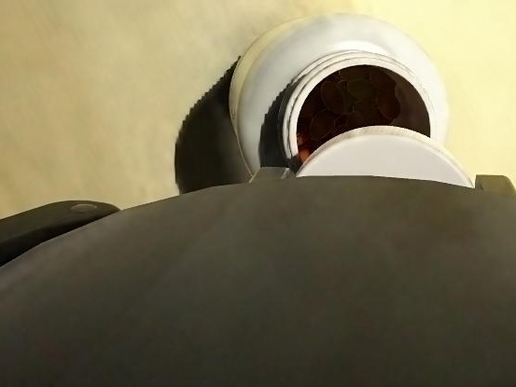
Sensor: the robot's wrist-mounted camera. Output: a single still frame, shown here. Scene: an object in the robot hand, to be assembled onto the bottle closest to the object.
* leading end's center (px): (381,222)
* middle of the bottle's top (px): (364,133)
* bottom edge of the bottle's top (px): (363,208)
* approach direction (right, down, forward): [-0.12, -0.10, 0.99]
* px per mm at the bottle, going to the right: 4.3
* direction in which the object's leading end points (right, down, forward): [0.10, -0.12, 0.99]
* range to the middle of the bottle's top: 19.6 cm
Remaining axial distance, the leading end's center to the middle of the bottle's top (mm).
Hard to tell from nearly end-on: roughly 6 to 27 mm. A look from the side would help.
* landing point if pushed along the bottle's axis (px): (361,200)
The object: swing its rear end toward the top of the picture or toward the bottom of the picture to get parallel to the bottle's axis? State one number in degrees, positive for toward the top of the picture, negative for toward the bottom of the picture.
+1
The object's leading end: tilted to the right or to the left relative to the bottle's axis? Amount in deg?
right, 13°
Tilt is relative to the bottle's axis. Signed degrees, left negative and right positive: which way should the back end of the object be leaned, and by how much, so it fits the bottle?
+13°
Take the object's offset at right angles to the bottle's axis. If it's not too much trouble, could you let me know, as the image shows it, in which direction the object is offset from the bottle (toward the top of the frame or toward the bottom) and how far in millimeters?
Toward the bottom of the frame, 15.9 mm
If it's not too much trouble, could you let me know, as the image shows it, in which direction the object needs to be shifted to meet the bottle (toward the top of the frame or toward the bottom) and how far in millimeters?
Toward the top of the frame, 15.9 mm
